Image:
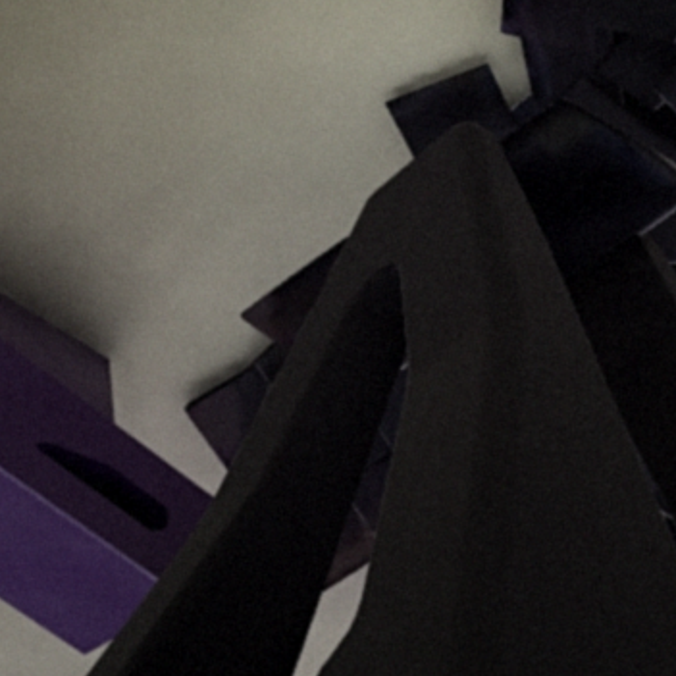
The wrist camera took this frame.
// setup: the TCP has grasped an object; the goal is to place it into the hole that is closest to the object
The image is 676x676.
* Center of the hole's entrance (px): [105, 479]
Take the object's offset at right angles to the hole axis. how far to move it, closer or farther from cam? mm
closer, 2.9 mm
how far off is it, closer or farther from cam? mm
farther, 2.9 mm
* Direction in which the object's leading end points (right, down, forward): [-0.70, 0.44, 0.56]
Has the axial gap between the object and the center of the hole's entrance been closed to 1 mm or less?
No
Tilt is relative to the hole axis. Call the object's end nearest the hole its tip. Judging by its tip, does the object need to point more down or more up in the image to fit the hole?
down
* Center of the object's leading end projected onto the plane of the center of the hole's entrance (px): [123, 470]
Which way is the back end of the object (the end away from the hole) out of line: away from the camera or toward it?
Toward it
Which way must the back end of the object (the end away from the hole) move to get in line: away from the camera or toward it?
Away from the camera
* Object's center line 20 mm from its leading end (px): [428, 279]
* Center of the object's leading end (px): [298, 356]
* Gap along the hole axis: 3.10 cm
